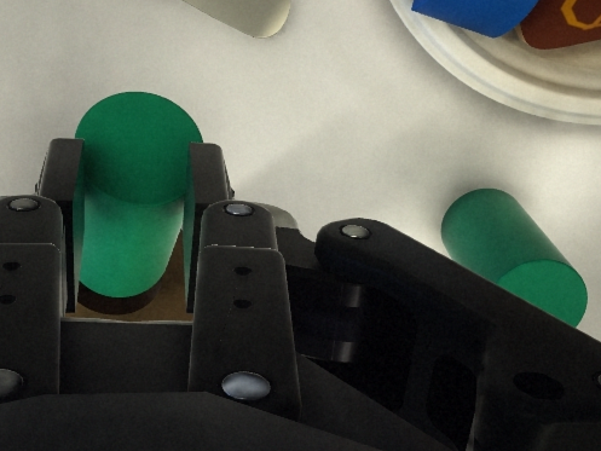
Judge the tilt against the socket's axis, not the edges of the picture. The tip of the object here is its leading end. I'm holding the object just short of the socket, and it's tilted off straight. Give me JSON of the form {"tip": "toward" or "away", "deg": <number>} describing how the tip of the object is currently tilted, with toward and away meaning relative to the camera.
{"tip": "away", "deg": 13}
